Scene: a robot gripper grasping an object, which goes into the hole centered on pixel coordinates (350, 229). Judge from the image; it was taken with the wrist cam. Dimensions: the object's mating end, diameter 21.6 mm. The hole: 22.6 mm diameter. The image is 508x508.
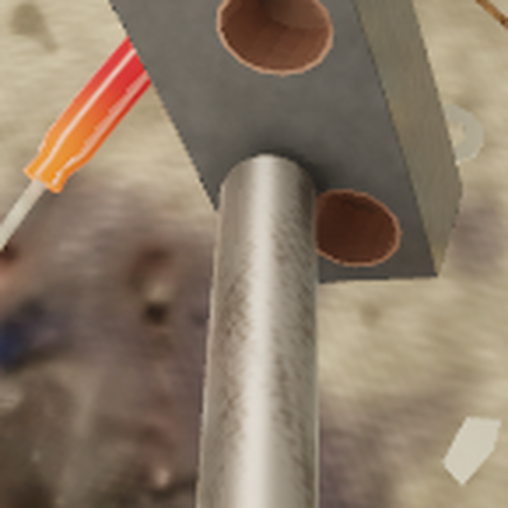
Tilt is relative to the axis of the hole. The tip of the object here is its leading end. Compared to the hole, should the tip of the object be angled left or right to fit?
Right.
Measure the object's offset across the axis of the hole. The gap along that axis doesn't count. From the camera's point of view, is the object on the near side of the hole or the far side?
The near side.
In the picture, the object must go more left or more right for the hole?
More right
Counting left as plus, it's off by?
22 mm
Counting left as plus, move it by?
-22 mm
